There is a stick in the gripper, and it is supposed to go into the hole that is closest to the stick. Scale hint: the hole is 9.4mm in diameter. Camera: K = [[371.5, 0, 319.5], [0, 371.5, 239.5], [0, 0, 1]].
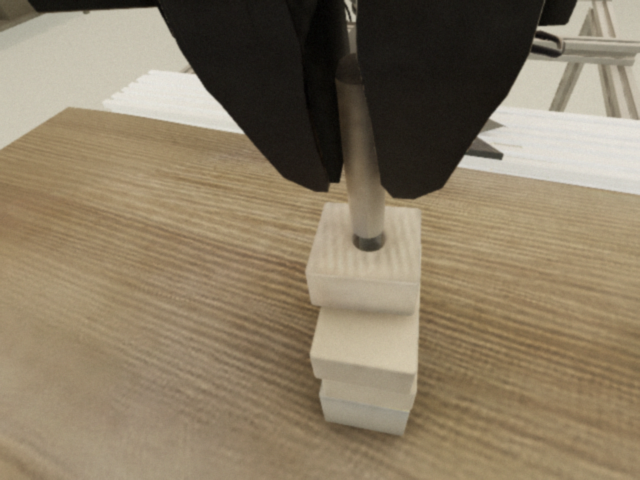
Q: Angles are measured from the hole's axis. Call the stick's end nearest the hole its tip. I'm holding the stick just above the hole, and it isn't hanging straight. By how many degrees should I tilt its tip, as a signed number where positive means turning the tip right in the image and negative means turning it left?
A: -2.2°
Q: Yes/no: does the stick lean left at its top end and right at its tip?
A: yes
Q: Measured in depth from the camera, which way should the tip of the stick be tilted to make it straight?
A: Toward the camera
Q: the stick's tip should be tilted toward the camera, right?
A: yes
